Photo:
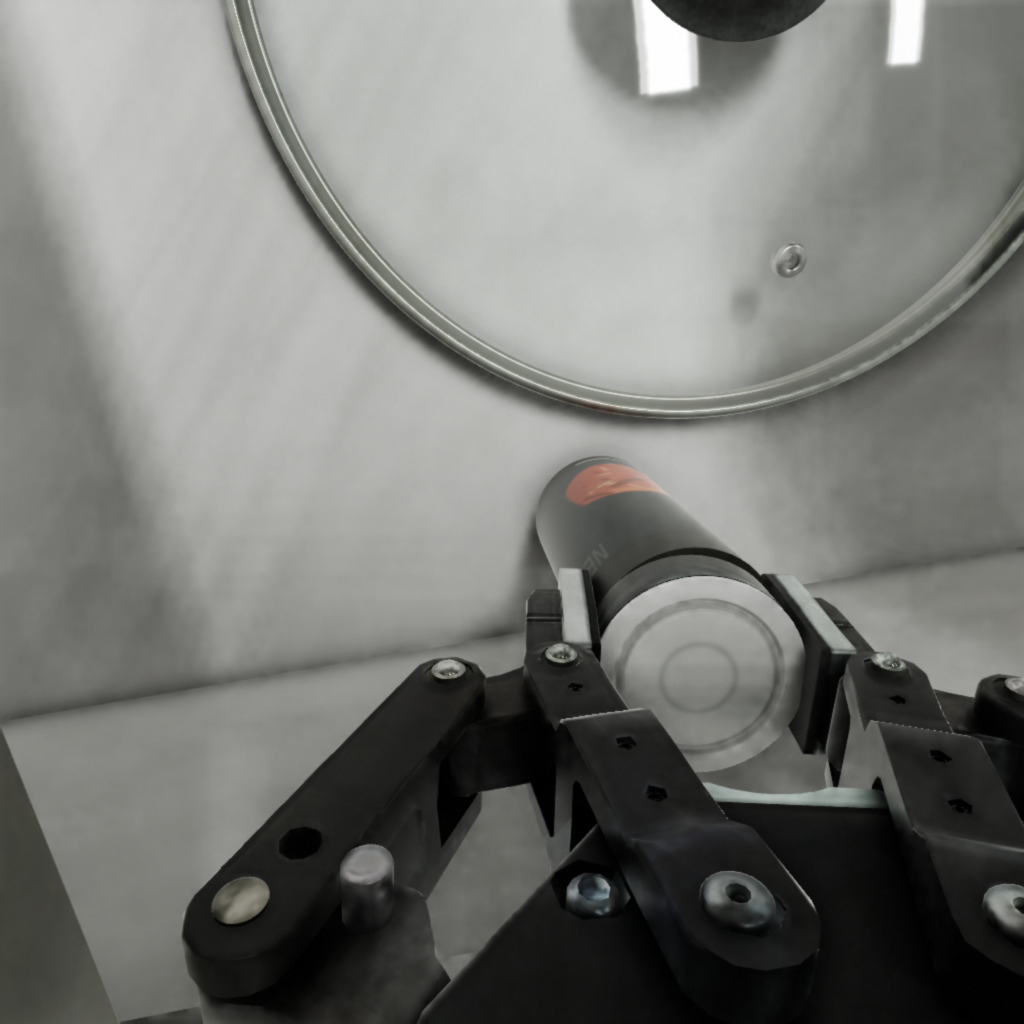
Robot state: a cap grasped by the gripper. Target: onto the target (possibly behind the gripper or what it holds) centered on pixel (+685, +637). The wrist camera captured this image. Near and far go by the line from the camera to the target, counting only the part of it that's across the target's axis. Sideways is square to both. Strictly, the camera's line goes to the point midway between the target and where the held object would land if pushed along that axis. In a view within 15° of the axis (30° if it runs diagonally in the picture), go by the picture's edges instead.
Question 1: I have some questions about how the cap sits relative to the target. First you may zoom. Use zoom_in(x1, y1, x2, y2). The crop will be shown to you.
zoom_in(570, 460, 890, 780)
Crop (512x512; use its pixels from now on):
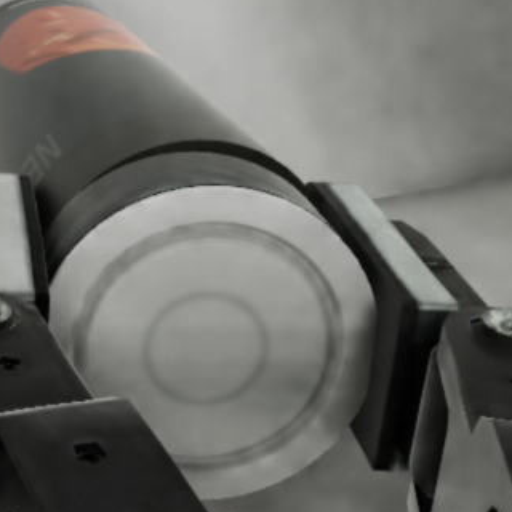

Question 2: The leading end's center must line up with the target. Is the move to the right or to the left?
Right

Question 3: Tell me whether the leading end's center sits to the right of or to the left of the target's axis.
Left

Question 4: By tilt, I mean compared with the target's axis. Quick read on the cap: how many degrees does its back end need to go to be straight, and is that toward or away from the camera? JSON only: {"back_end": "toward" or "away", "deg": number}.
{"back_end": "away", "deg": 6}

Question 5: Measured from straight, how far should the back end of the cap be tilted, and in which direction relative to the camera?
6°, away from the camera

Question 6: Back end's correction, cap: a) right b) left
a

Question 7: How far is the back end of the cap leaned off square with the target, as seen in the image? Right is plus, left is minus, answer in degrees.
-5°

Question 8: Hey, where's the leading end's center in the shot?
(183, 302)

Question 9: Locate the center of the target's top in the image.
(185, 284)

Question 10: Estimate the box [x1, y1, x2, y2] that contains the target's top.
[33, 139, 334, 418]

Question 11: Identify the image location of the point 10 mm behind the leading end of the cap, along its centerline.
(200, 338)

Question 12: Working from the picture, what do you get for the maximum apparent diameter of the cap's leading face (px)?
320

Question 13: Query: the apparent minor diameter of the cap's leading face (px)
287

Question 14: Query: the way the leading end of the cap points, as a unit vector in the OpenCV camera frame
[0.02, -0.25, 0.97]

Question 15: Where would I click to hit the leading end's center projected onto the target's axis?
(196, 299)

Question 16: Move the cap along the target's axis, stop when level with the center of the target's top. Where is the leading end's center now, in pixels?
(172, 286)

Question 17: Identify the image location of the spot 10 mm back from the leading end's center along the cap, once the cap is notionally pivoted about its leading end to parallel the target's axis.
(210, 341)
